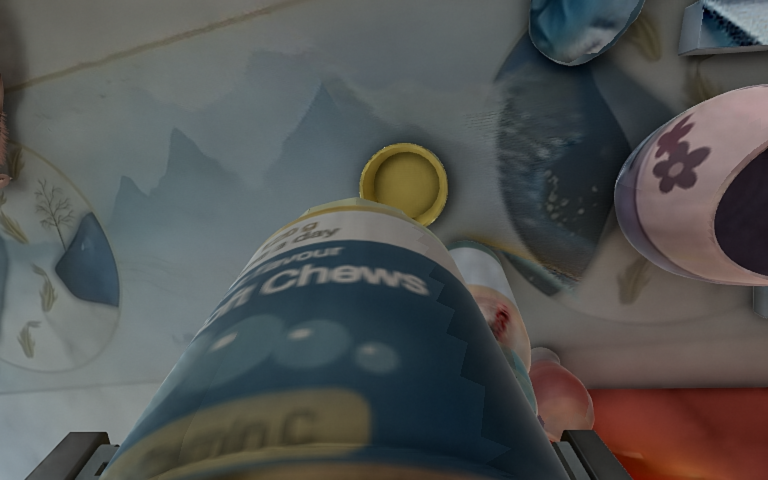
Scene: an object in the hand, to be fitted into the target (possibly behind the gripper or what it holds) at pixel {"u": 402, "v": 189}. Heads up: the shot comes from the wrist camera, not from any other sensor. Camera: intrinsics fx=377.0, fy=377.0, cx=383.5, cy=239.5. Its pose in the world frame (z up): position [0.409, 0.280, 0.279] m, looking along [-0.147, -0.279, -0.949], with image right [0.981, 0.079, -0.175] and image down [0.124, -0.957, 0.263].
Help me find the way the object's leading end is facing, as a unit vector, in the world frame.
[-0.24, 0.09, -0.97]
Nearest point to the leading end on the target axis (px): [346, 248]

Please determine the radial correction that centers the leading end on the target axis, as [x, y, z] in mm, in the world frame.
[-3.1, 9.2, 0.0]

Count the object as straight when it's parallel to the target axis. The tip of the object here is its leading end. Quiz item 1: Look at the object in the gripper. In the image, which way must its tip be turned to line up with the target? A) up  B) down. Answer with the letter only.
B
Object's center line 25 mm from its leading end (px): [353, 319]
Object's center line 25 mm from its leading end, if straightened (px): [331, 309]
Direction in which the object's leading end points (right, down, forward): [-0.06, -0.37, 0.93]
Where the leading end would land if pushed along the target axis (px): [406, 203]
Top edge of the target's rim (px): [403, 146]

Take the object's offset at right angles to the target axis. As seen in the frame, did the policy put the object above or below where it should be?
Below

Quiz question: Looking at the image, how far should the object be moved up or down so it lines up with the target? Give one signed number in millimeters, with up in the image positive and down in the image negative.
+9.4 mm

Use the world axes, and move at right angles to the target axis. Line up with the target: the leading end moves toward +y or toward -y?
+y

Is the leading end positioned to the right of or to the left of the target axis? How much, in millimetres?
2.4 mm right

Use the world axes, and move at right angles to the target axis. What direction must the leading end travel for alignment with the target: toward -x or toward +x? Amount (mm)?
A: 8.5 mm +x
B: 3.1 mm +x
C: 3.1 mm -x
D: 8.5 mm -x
C
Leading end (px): [354, 276]
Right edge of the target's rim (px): [444, 190]
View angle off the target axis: 11 degrees
